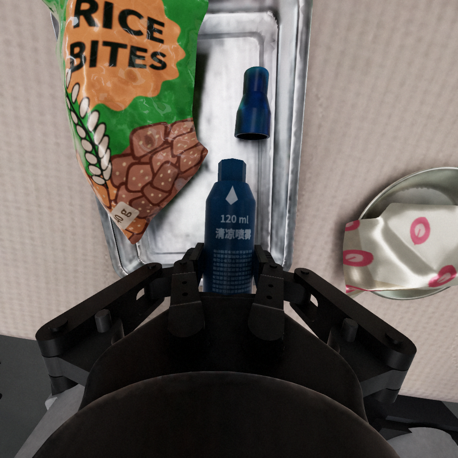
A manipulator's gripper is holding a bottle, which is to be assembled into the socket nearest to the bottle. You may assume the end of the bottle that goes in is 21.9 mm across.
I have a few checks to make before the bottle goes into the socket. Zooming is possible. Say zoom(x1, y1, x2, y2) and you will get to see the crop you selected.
zoom(140, 90, 320, 270)
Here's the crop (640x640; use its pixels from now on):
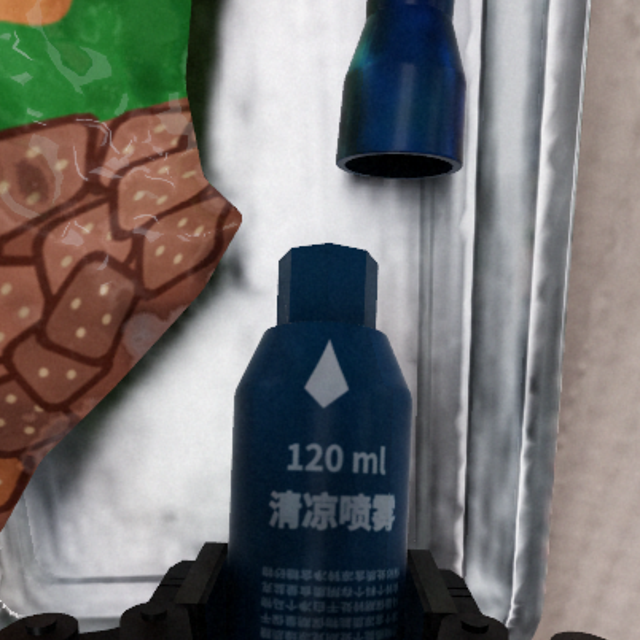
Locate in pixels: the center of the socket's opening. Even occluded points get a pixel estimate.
(398,166)
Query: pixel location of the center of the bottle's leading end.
(328,262)
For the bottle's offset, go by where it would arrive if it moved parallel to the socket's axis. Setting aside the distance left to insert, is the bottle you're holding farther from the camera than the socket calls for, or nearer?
Nearer
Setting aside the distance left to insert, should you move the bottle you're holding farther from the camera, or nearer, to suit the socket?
Farther
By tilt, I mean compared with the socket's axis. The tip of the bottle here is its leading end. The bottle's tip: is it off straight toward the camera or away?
Away, by 16°.
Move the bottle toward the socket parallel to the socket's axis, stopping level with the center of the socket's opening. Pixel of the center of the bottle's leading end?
(333,161)
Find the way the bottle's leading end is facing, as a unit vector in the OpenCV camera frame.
[0.04, -1.00, -0.01]
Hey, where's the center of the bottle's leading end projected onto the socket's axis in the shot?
(391,265)
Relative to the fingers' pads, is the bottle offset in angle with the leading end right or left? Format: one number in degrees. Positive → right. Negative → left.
0
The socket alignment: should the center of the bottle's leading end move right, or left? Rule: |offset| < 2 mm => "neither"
right
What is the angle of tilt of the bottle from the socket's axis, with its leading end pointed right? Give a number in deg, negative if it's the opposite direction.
-1
